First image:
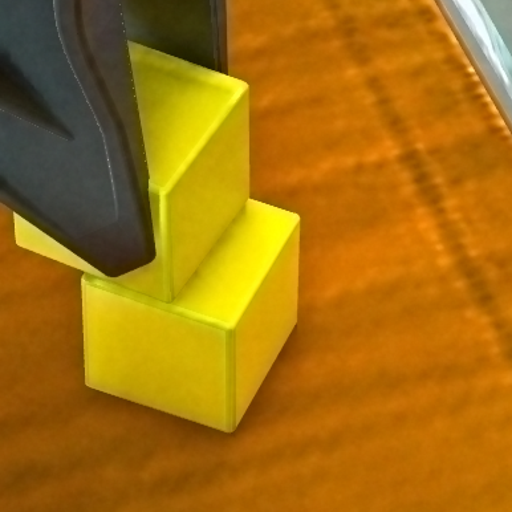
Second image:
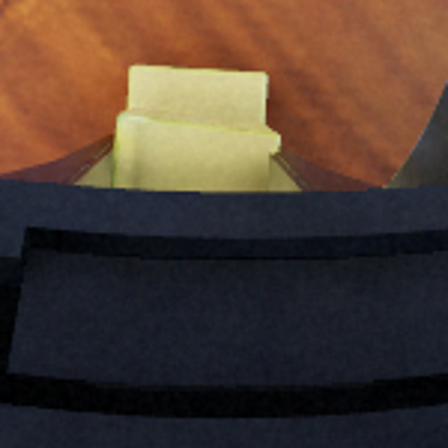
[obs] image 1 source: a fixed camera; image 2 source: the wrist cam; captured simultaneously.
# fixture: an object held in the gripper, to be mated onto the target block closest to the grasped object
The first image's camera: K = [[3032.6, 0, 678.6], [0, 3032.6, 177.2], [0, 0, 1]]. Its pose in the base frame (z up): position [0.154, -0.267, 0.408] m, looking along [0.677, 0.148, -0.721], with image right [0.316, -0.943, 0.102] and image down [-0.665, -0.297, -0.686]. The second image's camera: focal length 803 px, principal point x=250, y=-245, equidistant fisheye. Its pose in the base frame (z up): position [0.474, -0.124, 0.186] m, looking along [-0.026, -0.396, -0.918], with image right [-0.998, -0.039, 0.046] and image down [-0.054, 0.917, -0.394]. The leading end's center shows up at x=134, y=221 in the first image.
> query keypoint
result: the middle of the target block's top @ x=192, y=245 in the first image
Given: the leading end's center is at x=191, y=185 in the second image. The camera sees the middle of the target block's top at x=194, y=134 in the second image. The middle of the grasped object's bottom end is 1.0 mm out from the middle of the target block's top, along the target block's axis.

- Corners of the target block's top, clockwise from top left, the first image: x=152, y=164, x=303, y=212, x=233, y=330, x=77, y=278
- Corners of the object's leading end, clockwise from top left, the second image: x=131, y=106, x=266, y=122, x=251, y=260, x=115, y=244
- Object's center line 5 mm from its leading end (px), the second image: x=190, y=188
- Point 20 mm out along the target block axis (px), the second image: x=192, y=141
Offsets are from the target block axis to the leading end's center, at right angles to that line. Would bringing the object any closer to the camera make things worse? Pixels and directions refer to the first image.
No
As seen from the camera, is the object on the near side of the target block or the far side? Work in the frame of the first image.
far
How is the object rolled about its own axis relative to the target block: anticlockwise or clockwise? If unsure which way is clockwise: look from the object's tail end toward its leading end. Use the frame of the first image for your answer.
Clockwise
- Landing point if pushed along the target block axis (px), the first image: x=134, y=225
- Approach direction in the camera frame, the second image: [-0.05, 0.39, 0.92]
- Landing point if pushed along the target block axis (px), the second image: x=191, y=184
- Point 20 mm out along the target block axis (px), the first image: x=190, y=166
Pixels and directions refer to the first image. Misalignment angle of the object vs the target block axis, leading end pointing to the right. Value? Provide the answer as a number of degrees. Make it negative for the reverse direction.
+1
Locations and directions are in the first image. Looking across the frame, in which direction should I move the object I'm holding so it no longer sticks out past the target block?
To the right.
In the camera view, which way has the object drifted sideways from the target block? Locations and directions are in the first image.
To the left
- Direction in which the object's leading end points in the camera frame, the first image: [-0.09, 0.67, 0.74]
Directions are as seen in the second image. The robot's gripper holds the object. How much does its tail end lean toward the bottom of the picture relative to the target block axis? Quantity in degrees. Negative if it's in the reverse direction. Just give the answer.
0
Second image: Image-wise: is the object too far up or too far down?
Too far down
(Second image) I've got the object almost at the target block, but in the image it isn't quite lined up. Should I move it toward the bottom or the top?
top
